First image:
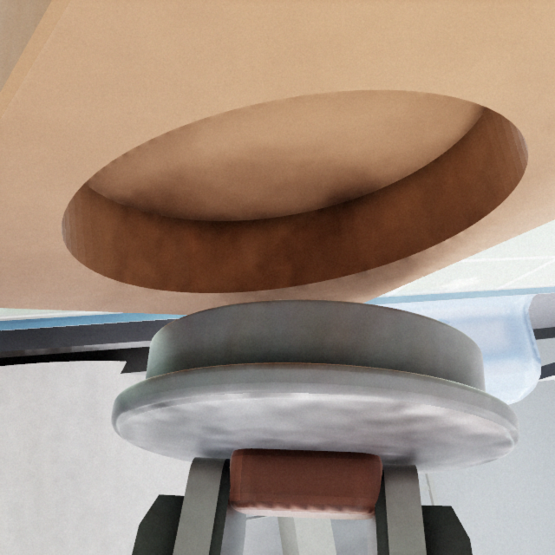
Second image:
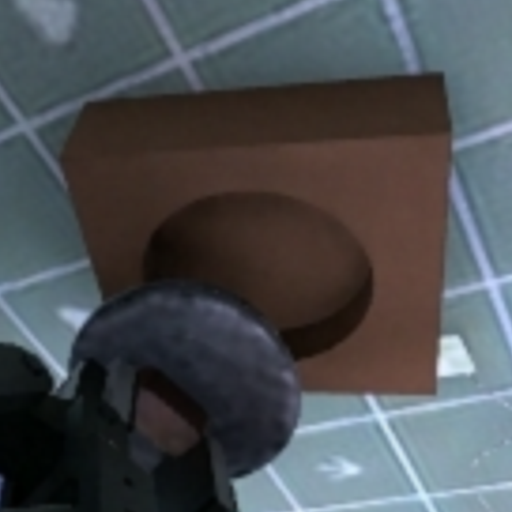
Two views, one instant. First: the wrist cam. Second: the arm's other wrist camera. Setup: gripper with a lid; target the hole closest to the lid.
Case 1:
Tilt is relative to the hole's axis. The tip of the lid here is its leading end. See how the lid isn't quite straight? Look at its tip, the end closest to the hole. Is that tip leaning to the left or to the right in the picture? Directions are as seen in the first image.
Right
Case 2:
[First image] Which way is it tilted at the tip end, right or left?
right
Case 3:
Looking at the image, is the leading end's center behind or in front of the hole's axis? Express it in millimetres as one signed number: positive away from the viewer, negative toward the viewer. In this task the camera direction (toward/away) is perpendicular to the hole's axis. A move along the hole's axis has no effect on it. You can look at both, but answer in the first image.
+22
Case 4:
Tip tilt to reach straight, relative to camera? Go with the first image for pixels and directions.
8° toward the camera.
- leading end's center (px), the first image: (313, 361)
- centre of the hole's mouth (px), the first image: (296, 221)
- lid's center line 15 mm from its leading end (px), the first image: (311, 456)
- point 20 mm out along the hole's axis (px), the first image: (322, 366)
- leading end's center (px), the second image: (191, 364)
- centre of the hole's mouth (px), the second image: (254, 285)
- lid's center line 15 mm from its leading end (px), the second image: (178, 397)
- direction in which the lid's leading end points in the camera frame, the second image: [0.25, -0.48, 0.84]
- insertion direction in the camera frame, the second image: [0.18, -0.67, 0.72]
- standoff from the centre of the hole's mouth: 15 mm
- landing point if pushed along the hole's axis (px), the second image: (199, 323)
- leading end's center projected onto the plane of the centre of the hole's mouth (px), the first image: (297, 271)
